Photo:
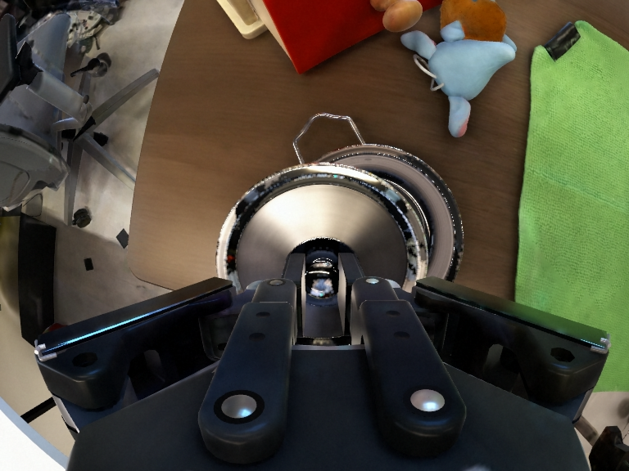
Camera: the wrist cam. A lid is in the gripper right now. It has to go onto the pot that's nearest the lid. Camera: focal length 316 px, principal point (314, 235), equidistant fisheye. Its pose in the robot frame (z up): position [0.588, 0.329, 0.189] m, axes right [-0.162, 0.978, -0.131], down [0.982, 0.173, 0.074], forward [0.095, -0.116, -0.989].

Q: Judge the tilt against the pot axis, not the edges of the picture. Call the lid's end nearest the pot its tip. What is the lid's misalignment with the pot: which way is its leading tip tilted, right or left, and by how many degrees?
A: Left, 7 degrees
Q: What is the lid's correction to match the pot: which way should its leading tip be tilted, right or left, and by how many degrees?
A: Right, 7 degrees
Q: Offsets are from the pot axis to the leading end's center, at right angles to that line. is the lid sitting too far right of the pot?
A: no
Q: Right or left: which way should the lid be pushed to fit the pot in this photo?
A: It should be pushed to the right.
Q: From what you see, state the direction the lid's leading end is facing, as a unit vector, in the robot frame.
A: [-0.26, -0.16, -0.95]
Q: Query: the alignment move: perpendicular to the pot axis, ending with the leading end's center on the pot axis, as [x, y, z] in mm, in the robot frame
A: [-14.8, 19.7, 0.0]
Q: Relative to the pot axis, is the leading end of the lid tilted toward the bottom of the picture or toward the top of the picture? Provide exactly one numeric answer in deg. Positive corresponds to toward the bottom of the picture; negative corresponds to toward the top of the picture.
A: -16
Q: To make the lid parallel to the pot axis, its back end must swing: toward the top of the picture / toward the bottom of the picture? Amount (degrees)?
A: up, 16 degrees
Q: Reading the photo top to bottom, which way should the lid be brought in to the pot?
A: Toward the top
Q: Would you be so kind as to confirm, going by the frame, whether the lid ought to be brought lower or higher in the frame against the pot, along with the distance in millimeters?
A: Higher, 11.4 mm
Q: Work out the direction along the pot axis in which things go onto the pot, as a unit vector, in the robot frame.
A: [0.00, 0.00, -1.00]
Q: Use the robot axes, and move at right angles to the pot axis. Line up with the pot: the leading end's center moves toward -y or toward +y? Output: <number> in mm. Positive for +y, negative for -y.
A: 19.7
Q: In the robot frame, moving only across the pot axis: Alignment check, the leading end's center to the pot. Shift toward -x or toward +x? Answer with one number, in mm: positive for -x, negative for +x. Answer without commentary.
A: 14.8
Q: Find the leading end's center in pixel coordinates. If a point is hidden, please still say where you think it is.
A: (322, 269)
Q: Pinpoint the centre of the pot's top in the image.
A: (368, 242)
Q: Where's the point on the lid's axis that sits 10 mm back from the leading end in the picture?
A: (322, 280)
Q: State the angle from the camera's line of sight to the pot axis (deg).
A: 6 degrees
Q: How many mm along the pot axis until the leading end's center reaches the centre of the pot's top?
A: Hard to tell when looking along the axis: about 13 to 29 mm. A look from the side would settle it.
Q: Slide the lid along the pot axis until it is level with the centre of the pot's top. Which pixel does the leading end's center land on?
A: (325, 264)
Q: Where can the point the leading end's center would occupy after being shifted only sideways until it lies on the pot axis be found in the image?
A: (370, 245)
